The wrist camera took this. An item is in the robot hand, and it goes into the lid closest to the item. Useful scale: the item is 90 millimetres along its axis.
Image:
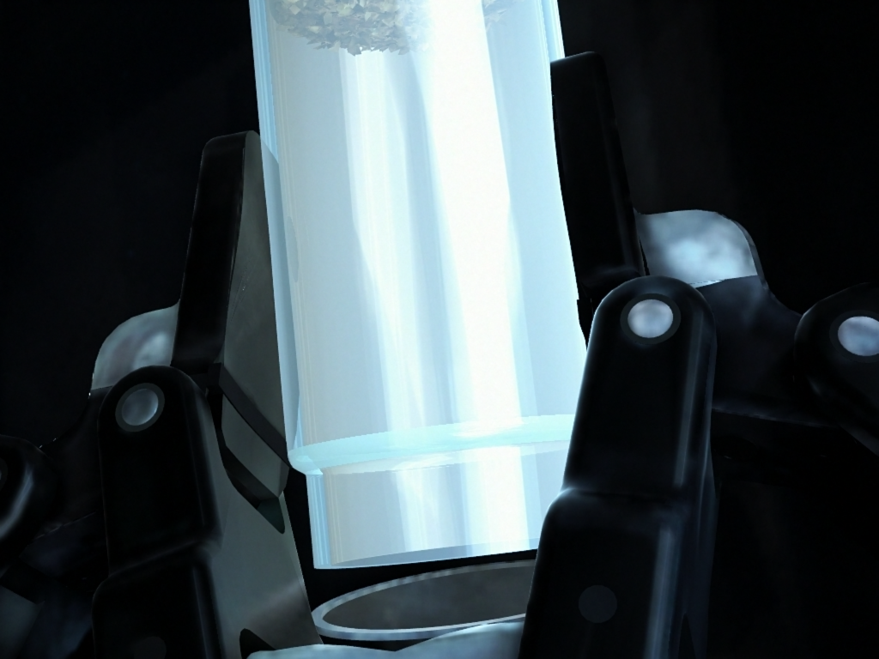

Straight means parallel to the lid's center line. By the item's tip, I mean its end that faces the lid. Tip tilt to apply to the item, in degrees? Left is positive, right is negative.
-2°
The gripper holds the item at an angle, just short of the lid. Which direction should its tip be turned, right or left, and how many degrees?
Right, 2 degrees
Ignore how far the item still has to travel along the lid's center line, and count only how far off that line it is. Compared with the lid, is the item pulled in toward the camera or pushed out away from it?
Pulled in
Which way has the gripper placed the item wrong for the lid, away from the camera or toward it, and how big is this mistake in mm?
Toward the camera, 7.2 mm.
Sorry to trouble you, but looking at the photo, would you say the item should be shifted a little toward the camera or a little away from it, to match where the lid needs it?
away
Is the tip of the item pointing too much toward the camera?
Yes
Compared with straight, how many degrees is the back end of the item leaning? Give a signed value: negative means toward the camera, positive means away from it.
+6°
